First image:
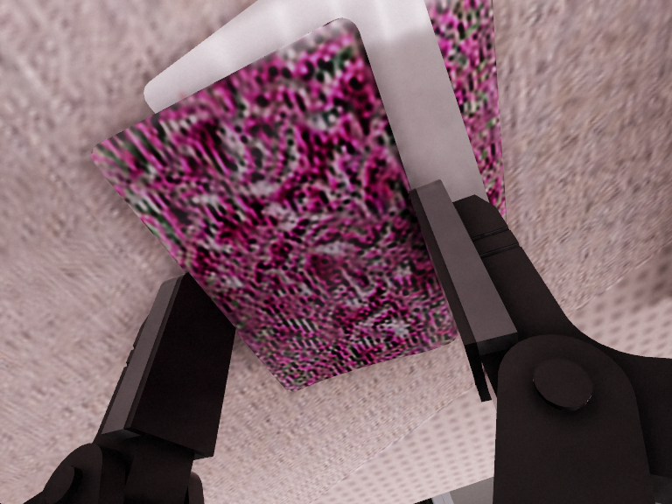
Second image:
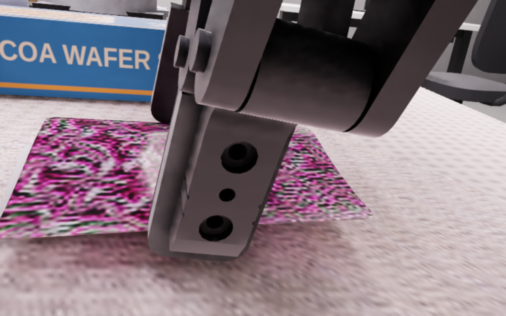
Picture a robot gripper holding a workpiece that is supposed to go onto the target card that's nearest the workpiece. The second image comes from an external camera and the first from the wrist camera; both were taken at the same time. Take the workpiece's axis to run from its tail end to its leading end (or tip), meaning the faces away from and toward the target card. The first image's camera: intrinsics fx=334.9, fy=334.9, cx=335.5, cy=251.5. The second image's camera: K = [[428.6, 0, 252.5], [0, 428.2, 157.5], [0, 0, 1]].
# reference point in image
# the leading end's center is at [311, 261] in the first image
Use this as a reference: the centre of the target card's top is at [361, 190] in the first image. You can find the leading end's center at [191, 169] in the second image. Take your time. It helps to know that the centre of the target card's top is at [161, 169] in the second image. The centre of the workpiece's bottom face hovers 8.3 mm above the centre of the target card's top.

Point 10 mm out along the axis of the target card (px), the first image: [371, 206]
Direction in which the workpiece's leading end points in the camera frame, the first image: [-0.02, -0.57, 0.82]
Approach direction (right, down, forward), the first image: [-0.15, -0.53, 0.83]
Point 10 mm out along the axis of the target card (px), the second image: [161, 140]
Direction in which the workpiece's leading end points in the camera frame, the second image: [-0.11, 0.87, 0.48]
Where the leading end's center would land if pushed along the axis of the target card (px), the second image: [189, 195]
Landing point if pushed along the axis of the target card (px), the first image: [308, 244]
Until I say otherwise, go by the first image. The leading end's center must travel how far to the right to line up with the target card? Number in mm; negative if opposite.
17.5
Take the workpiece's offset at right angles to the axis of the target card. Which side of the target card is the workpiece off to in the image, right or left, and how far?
Left, 17.5 mm
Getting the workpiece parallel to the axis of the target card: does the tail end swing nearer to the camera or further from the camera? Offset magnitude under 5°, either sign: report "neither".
neither
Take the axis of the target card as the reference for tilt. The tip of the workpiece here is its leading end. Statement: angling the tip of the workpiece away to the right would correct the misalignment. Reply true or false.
false
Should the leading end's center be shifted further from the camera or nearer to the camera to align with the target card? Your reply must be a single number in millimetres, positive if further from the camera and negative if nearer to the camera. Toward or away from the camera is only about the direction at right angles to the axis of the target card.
-10.5
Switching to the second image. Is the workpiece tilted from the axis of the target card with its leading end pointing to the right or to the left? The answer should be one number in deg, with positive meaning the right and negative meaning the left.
0
